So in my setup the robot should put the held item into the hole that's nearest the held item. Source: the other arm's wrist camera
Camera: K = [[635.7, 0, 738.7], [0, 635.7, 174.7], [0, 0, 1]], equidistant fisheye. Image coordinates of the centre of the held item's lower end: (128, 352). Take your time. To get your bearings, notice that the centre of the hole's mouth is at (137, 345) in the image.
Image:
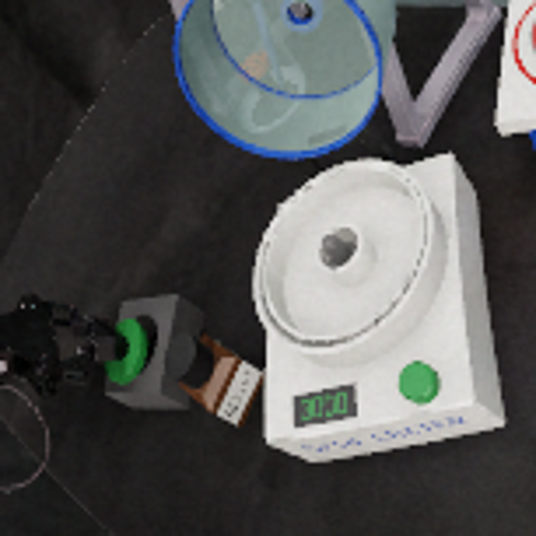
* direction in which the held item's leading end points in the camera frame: [0.01, 0.56, 0.83]
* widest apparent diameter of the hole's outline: 65 px
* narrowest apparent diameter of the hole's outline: 36 px
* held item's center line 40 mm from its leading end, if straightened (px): (95, 331)
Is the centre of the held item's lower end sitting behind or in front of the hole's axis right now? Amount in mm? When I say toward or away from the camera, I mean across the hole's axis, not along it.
Unclear from this view: somewhere between 6 mm in front and 16 mm behind. A closer look or another angle would help.
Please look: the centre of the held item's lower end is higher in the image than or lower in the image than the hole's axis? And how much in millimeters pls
Hard to tell from this view: somewhere between 4 mm lower and 17 mm lower. A closer look or another angle would help.
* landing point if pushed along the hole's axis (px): (131, 354)
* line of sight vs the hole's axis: 55°
